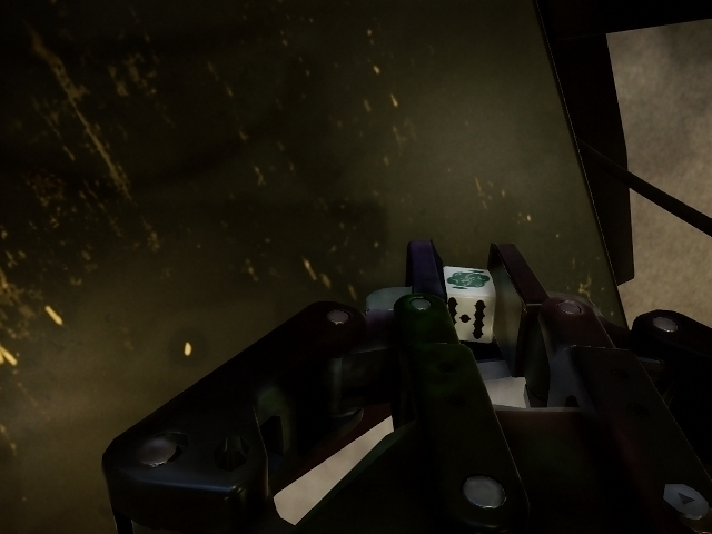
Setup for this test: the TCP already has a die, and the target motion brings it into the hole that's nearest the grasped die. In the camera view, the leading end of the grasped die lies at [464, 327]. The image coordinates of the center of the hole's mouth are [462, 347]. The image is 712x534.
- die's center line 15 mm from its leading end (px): [468, 282]
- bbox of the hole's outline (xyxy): [424, 333, 503, 363]
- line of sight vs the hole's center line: 66°
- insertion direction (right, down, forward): [-0.01, 0.96, 0.29]
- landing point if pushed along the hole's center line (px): [463, 341]
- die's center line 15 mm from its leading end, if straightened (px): [467, 278]
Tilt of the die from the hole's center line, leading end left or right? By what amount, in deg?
left, 1°
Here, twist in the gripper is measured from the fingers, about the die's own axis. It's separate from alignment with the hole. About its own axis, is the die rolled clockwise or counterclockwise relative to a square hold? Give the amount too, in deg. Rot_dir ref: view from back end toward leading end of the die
clockwise, 11°
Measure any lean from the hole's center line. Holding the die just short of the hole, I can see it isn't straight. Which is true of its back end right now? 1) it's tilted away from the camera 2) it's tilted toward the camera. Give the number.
2
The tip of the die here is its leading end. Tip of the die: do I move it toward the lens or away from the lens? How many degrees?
Toward the lens, 10°
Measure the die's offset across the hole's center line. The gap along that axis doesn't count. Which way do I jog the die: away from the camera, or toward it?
toward
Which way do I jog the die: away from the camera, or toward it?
toward
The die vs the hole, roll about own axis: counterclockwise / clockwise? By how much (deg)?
clockwise, 26°
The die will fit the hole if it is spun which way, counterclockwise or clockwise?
counterclockwise
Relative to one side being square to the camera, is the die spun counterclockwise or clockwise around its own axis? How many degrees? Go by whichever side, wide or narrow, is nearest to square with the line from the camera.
0°
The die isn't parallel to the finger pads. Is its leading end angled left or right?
right
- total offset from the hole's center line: 4.6 mm
